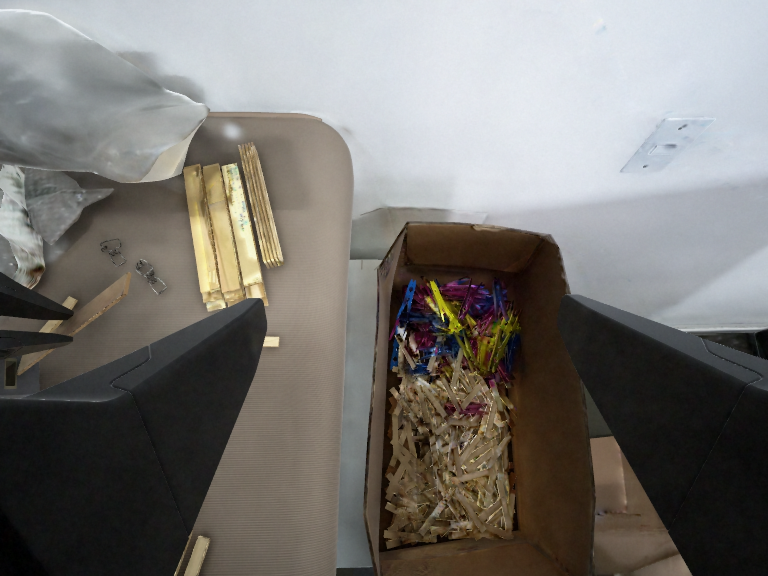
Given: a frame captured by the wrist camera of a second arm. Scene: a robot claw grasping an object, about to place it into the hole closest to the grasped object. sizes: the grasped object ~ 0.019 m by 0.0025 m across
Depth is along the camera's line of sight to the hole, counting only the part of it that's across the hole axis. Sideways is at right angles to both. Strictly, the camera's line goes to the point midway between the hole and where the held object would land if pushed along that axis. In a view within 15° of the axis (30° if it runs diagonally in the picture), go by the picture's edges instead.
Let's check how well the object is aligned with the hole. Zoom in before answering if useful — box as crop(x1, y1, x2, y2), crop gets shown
crop(0, 310, 100, 410)
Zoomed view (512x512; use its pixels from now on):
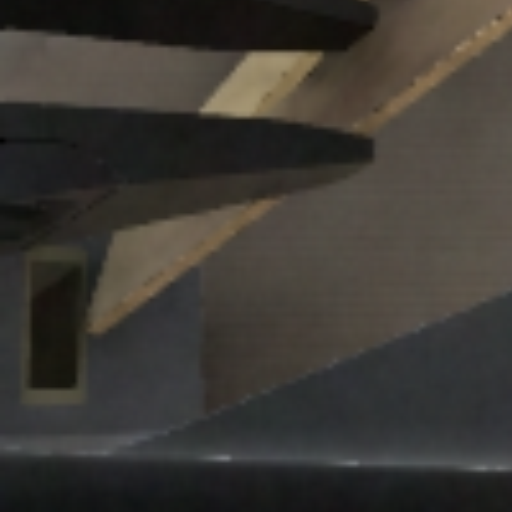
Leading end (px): x=108, y=281
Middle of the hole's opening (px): x=54, y=324
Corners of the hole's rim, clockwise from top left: x=31, y=260, x=80, y=262, x=78, y=388, x=27, y=389
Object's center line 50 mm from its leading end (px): x=244, y=176
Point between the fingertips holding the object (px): x=360, y=89
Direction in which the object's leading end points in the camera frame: [-0.82, 0.42, 0.39]
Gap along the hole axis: 10 mm
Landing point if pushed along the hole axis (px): x=77, y=303
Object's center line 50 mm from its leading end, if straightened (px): x=281, y=158
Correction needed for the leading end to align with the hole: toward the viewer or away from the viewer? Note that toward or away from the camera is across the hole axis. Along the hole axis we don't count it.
Toward
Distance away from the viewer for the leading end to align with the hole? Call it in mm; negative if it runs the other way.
-5
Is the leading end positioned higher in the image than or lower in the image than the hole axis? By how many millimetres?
Higher, 1 mm
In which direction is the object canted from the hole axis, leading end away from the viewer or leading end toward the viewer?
Away
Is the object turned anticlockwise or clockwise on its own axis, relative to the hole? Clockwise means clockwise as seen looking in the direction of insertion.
Clockwise
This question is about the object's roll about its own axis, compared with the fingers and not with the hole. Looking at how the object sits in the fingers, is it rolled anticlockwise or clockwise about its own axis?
Clockwise
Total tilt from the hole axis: 6.9°
